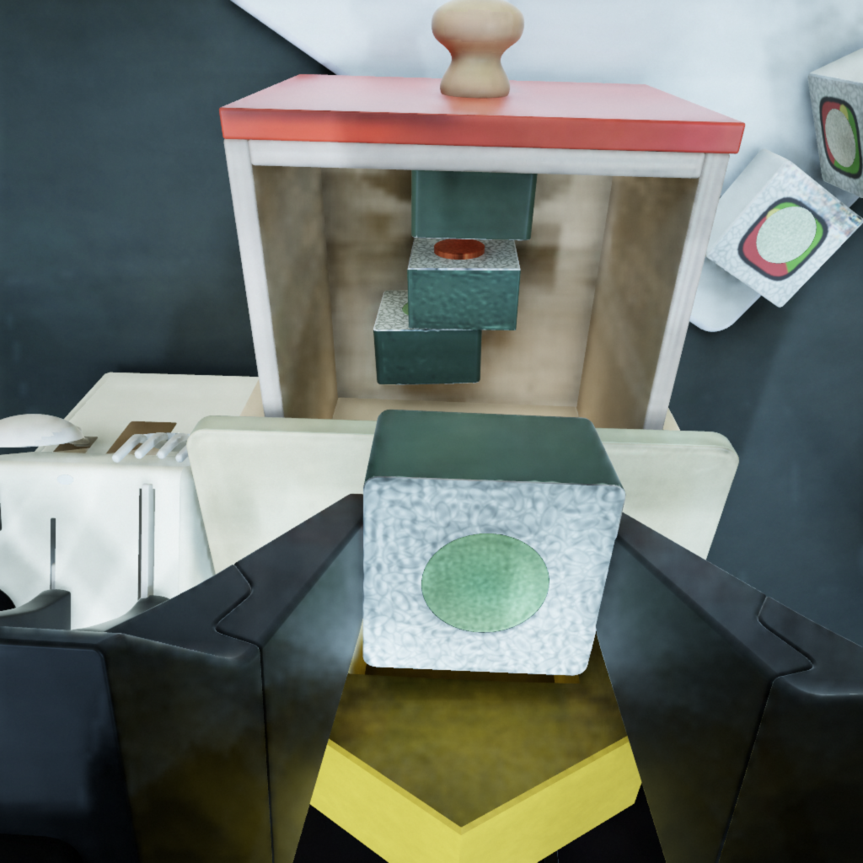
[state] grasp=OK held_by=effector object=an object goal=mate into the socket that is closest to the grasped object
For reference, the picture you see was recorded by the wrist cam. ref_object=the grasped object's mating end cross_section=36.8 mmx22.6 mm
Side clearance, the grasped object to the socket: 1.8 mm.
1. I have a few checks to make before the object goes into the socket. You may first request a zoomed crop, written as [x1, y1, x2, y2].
[290, 410, 730, 850]
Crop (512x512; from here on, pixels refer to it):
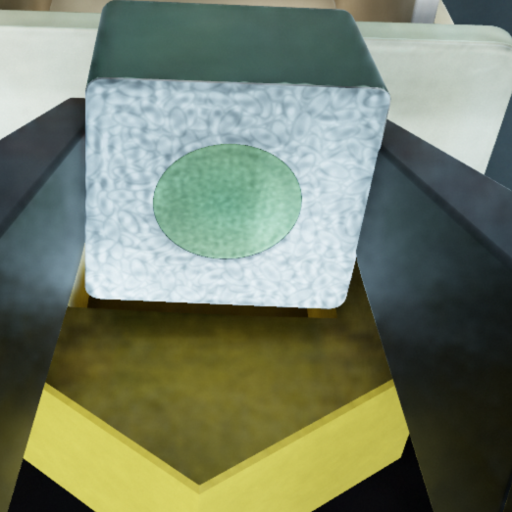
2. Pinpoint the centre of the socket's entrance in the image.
(201,244)
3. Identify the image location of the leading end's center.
(212,250)
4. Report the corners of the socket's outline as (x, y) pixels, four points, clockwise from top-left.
(88,181), (316,190), (337,320), (65,307)
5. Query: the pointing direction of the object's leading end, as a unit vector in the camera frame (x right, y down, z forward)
[-0.04, 0.89, 0.45]
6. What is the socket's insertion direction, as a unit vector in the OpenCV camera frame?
[-0.01, 0.83, 0.55]
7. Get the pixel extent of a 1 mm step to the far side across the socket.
4.8
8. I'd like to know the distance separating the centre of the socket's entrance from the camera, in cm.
12.8 cm
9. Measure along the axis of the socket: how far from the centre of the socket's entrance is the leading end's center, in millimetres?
5 mm
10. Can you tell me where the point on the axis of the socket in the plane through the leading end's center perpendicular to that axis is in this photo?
(202,223)
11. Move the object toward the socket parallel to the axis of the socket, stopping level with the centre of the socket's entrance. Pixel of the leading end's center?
(210,271)
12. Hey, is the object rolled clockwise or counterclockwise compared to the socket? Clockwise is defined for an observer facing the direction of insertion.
counterclockwise
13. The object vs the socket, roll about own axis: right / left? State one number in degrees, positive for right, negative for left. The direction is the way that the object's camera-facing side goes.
1.7
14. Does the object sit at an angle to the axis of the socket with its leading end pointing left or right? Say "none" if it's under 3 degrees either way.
none
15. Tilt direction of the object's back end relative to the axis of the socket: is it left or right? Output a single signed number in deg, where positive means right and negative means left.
1.0
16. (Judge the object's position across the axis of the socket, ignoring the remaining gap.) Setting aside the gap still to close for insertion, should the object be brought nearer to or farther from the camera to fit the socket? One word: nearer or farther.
farther
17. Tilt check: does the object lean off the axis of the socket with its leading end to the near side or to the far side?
near side
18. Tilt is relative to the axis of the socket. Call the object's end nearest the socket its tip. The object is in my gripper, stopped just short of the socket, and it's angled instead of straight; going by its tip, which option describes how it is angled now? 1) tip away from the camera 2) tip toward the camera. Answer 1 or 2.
2
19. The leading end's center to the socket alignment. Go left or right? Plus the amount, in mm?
left, 2 mm
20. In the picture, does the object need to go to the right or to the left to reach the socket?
It needs to go to the left.
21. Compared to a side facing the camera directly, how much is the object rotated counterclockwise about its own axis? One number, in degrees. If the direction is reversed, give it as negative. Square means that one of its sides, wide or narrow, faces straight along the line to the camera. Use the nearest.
5.9
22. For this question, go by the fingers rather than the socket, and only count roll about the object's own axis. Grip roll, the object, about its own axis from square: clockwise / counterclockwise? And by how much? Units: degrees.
counterclockwise, 1.1 degrees
